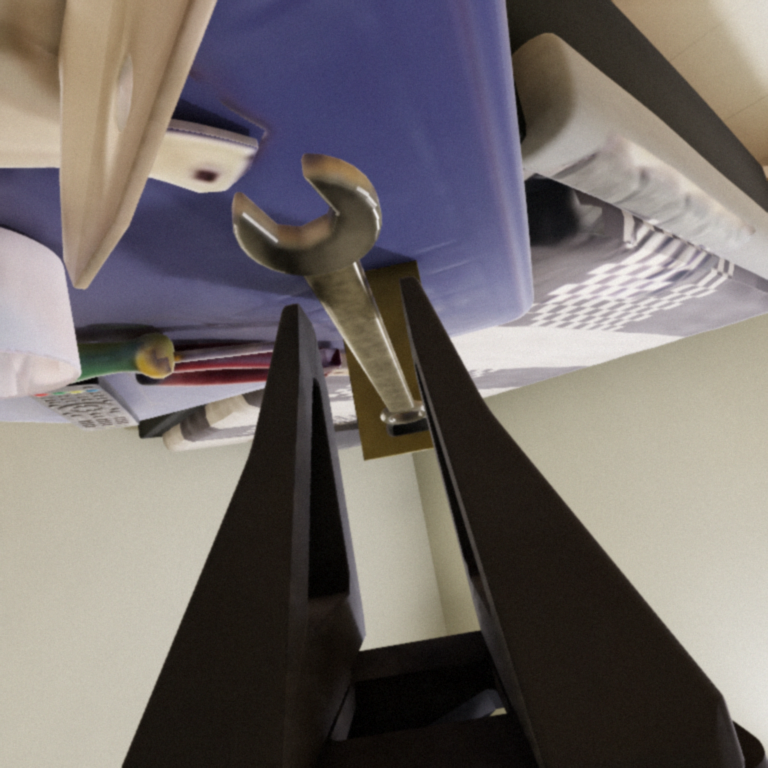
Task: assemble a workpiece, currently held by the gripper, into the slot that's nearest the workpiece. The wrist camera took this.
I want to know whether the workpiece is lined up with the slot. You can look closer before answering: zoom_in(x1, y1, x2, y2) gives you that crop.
zoom_in(340, 340, 470, 470)
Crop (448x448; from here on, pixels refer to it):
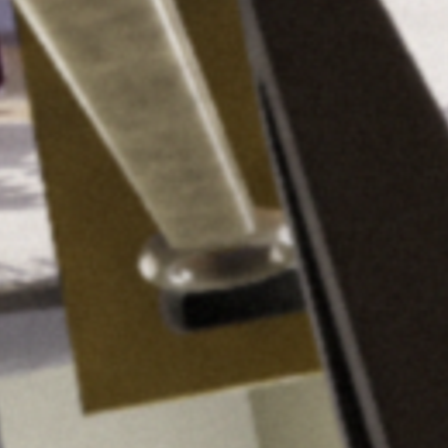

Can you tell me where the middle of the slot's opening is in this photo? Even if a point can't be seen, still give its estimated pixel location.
(248, 290)

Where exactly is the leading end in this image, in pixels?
(235, 273)

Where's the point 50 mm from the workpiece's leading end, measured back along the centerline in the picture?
(152, 112)

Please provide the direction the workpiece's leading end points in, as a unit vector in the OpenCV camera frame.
[0.18, 0.34, 0.92]

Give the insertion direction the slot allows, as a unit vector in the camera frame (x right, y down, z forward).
[0.11, 0.15, 0.98]

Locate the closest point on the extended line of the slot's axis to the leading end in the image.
(234, 272)

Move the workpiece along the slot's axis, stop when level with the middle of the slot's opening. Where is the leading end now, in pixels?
(249, 291)

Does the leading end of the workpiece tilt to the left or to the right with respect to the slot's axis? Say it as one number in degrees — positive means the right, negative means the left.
+4

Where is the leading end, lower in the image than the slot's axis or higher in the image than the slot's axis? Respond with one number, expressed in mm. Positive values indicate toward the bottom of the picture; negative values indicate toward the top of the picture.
0

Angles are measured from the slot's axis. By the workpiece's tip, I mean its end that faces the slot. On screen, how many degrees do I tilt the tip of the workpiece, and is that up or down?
11°, up

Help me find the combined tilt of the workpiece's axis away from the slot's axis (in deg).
12 degrees
